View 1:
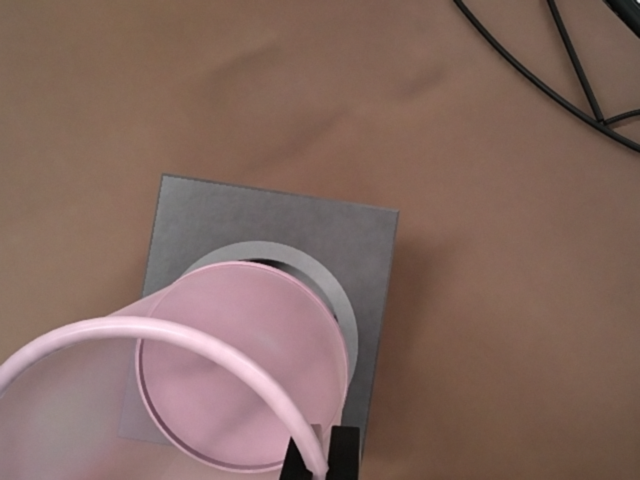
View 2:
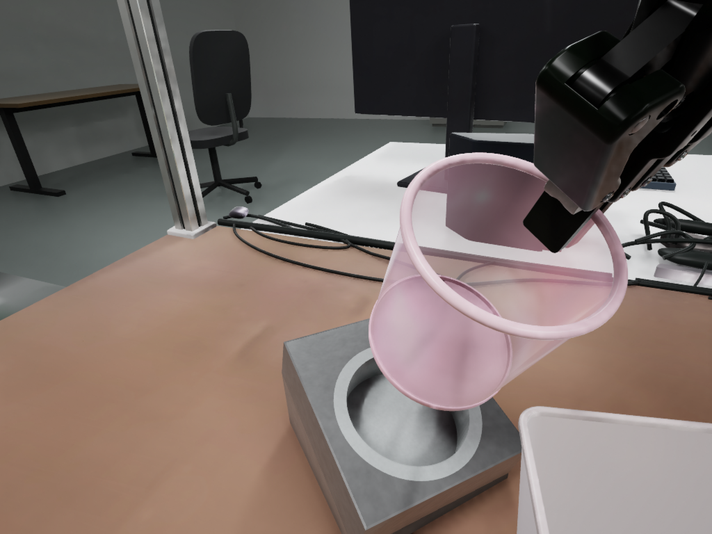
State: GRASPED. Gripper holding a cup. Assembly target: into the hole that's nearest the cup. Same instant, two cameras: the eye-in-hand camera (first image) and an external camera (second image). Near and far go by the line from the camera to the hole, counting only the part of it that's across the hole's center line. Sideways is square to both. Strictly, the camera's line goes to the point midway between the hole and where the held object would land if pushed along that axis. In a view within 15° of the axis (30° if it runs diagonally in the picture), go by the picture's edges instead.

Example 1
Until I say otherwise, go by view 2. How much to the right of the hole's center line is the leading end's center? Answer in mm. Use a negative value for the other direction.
1.8
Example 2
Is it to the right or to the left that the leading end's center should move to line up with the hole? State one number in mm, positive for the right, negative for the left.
-1.8
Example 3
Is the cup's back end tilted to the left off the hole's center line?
No
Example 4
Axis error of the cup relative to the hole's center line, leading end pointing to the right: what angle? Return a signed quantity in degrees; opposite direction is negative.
-6
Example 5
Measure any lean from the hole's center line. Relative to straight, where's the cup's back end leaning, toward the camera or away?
It's leaning toward the camera.
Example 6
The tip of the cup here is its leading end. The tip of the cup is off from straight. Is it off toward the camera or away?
away
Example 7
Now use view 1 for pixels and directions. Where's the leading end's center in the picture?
x=242, y=367
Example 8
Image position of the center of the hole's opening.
x=256, y=342
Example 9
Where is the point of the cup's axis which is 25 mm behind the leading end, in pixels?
x=223, y=392
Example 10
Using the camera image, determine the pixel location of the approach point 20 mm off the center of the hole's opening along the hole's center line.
x=252, y=347
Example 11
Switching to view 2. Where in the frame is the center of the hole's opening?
x=408, y=403
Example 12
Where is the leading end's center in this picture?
x=439, y=338
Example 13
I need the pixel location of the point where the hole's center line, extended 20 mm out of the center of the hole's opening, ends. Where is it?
x=415, y=387
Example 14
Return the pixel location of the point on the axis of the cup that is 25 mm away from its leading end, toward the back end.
x=454, y=317
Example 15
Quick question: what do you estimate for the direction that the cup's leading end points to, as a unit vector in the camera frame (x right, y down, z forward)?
[-0.15, 0.56, 0.82]
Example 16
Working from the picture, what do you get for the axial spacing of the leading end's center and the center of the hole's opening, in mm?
70.9
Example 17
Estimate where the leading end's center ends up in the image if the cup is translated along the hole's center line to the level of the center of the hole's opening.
x=410, y=404
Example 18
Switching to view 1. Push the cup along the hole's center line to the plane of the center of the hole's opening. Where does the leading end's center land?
x=259, y=345
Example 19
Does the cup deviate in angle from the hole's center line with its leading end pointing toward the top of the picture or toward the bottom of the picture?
Up
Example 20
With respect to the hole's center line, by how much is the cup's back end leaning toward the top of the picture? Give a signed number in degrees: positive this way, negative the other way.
-11
